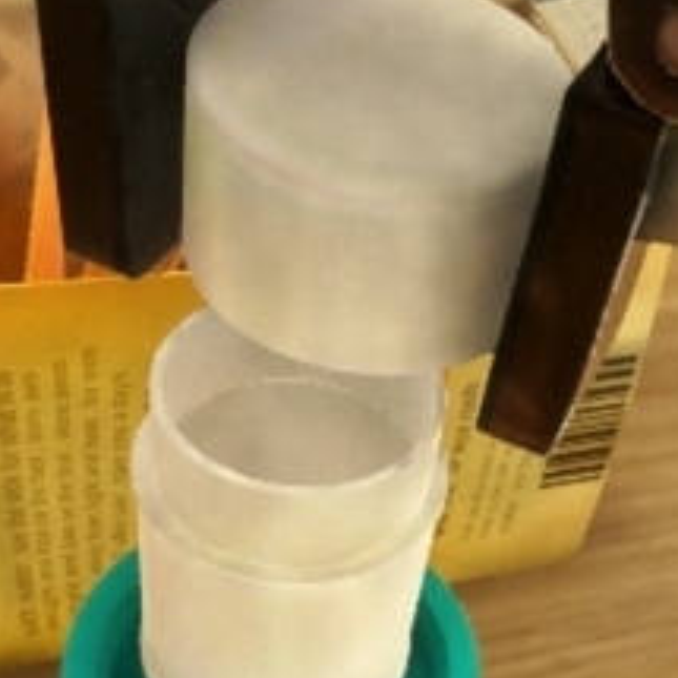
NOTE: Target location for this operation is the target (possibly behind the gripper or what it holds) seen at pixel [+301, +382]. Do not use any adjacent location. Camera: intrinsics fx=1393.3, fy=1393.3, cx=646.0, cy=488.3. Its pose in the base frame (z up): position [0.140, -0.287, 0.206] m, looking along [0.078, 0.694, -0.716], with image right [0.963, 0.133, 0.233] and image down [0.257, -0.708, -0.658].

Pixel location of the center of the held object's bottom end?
[368, 250]
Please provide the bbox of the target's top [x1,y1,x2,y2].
[149, 287, 445, 489]
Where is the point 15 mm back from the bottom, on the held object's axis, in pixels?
[385, 114]
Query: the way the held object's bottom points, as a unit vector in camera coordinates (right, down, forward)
[-0.24, 0.65, 0.72]
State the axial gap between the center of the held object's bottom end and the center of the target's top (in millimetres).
19.6
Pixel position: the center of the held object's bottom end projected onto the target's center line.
[313, 231]
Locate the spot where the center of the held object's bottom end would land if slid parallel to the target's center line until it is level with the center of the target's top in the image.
[351, 399]
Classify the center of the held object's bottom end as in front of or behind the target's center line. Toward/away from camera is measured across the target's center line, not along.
in front
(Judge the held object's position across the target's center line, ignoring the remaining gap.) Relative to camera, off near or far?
Near
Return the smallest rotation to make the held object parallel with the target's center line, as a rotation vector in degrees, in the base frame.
[-1, -1, 0]
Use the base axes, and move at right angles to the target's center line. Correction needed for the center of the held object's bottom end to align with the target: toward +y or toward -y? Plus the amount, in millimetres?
0.6 mm +y
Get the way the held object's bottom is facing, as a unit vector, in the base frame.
[-0.01, 0.01, -1.00]
